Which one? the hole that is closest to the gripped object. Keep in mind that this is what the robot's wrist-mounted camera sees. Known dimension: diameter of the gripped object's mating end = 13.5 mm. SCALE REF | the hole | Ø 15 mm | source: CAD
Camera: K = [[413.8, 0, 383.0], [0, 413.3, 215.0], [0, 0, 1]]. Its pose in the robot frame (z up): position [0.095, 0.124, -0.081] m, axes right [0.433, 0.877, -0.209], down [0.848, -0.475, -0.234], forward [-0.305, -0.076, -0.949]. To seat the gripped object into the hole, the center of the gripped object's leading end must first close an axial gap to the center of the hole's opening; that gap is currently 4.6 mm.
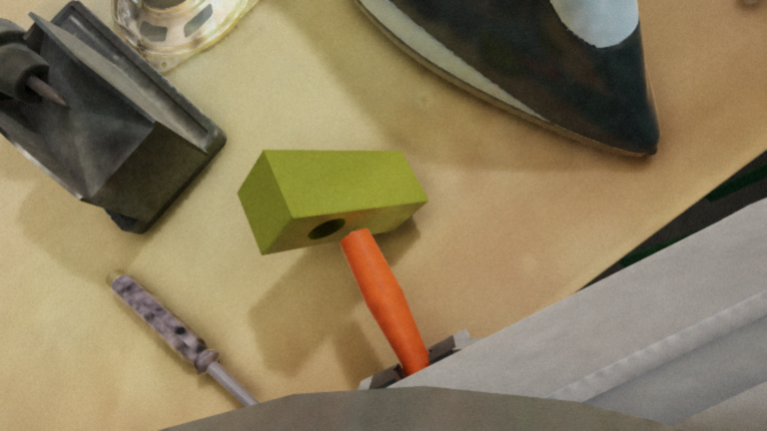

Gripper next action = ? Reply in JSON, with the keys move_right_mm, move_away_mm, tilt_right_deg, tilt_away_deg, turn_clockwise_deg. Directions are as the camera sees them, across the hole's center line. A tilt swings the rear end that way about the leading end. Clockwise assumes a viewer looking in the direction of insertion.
{"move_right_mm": -7.9, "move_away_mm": -1.3, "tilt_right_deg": -1, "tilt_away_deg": -3, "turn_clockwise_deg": 0}

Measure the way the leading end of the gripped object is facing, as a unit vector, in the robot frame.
[-1.00, -0.01, 0.06]

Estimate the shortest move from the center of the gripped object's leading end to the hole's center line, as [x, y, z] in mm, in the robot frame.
[0.0, -7.5, 2.8]

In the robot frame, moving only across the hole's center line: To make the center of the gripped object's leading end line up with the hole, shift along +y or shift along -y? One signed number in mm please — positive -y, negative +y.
7.5

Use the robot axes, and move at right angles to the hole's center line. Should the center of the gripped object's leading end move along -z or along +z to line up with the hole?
+z
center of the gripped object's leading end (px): [351, 231]
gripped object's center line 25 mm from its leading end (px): [382, 292]
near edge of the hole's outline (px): [323, 223]
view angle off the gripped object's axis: 76°
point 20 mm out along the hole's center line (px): [348, 277]
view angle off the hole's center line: 71°
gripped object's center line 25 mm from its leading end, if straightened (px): [380, 292]
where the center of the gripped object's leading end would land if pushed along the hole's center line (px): [346, 221]
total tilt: 4°
